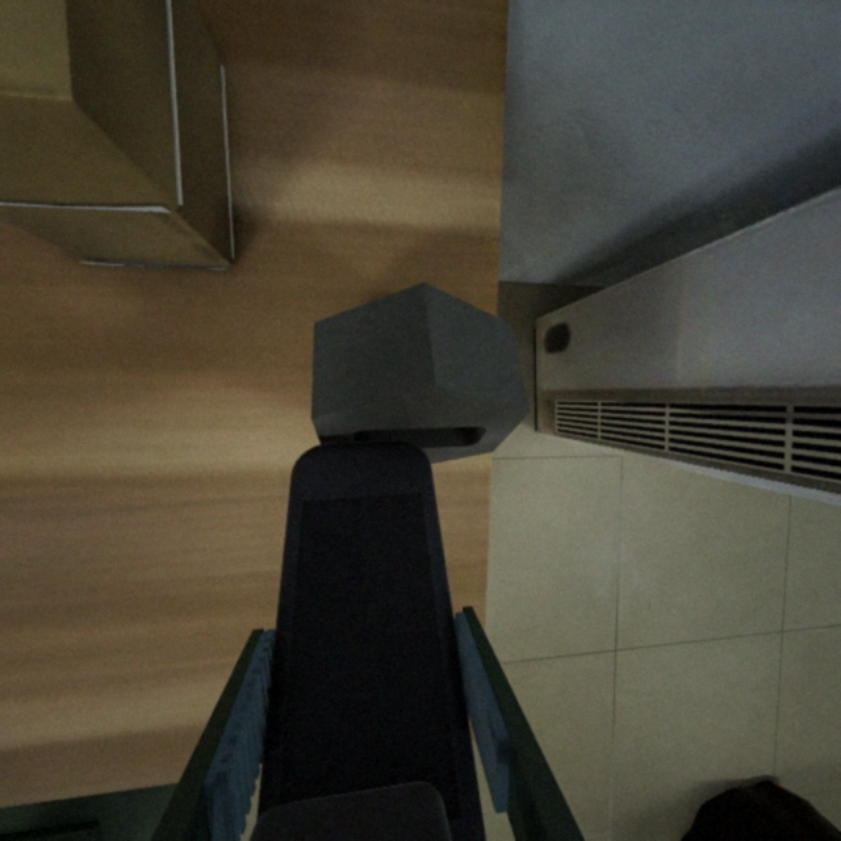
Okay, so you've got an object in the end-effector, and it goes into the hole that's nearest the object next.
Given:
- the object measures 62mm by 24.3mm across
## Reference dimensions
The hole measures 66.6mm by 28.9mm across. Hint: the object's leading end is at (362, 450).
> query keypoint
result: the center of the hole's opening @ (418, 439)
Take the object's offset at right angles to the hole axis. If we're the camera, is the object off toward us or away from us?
toward us
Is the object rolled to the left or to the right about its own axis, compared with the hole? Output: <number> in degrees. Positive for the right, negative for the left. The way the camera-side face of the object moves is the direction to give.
-1
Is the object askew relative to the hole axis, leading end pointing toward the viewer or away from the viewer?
away
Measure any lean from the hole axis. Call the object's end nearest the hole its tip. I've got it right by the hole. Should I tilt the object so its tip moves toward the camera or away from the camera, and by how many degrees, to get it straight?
Tip toward the camera, 13°
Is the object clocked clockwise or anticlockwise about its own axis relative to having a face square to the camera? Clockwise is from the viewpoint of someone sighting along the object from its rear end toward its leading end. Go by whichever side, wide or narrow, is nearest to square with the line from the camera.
anticlockwise
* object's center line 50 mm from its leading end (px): (365, 555)
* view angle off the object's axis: 58 deg
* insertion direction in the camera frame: [-0.08, -0.92, 0.38]
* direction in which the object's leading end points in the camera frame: [-0.11, -0.81, 0.58]
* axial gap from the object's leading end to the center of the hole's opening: 0.005 m
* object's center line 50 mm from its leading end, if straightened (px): (365, 560)
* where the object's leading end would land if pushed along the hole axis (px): (362, 439)
